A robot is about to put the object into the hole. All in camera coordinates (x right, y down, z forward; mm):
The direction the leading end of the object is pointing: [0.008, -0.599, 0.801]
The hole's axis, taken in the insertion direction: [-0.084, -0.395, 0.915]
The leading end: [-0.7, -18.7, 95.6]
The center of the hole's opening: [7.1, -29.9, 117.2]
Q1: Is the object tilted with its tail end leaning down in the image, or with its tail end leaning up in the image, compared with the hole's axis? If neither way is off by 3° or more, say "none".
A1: down
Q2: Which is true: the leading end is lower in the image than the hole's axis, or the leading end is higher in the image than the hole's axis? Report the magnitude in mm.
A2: 1.6 mm lower
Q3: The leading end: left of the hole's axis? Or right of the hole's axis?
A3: left
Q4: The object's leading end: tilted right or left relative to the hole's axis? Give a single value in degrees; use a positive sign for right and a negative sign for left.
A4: 5
